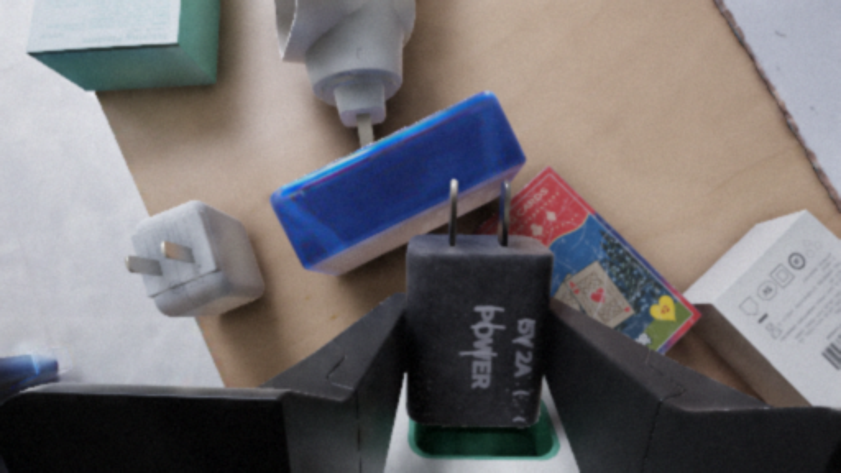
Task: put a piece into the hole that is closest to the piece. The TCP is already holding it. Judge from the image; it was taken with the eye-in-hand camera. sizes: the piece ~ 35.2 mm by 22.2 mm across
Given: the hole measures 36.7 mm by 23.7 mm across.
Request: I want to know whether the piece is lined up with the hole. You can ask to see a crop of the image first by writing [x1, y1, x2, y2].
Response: [260, 3, 730, 473]
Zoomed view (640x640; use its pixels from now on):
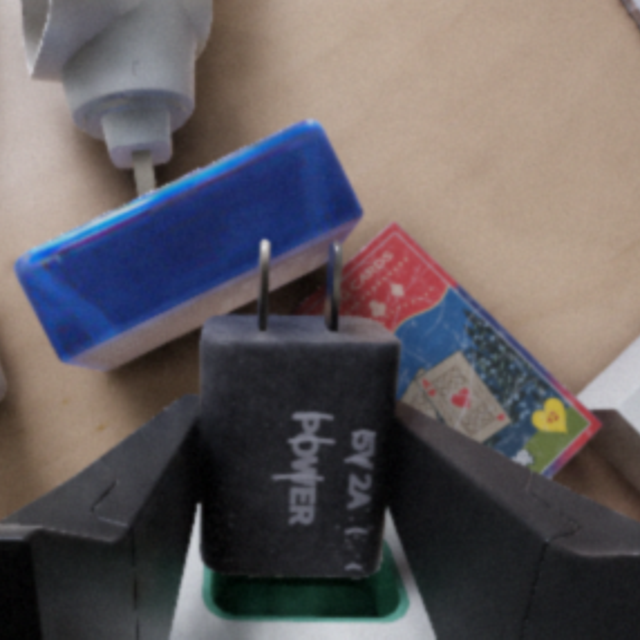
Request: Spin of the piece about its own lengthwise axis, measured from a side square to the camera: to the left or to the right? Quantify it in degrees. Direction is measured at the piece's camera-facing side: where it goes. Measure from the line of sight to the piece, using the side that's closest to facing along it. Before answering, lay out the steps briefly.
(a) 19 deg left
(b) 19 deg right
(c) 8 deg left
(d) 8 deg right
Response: Across its leading end, its midline runs from [200, 541] to [372, 544]
Square to the camera, that would run from [202, 534] to [374, 552]
So it's rolled about 8° to the right
Answer: d
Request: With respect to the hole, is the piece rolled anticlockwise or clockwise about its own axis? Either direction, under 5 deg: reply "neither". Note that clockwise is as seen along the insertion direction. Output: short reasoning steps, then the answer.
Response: Across its leading end, its midline runs from [200, 541] to [372, 544]
Matched to the hole, that would run from [201, 540] to [372, 545]
So it's rolled about 1° anticlockwise
Answer: neither
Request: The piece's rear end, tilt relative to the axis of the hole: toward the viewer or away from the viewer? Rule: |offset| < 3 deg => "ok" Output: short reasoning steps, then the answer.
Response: Leading end at [286, 542]
50 mm back along its center line: [297, 304]
If it were straight, that would be at [294, 310]
The difference has a component of 7.8 px away from the viewer
At about 1.64 px/mm, that's 7.8 / 1.64 = 4.8 mm
Its rear end leans asin(4.8 / 50) = 6° that way, so its leading end points toward the viewer
Answer: away
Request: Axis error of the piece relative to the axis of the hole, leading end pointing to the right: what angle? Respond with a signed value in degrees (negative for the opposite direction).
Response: 0
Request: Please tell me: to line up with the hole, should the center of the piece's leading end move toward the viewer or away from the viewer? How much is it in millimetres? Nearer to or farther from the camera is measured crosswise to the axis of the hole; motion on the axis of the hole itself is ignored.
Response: toward, 0.9 mm
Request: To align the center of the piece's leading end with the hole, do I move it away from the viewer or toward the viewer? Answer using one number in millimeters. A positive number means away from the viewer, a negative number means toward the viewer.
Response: -0.9
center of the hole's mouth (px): [300, 568]
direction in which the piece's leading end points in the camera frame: [-0.01, 0.97, 0.22]
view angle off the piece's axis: 55 deg
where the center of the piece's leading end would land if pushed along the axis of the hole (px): [285, 563]
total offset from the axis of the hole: 3.2 mm
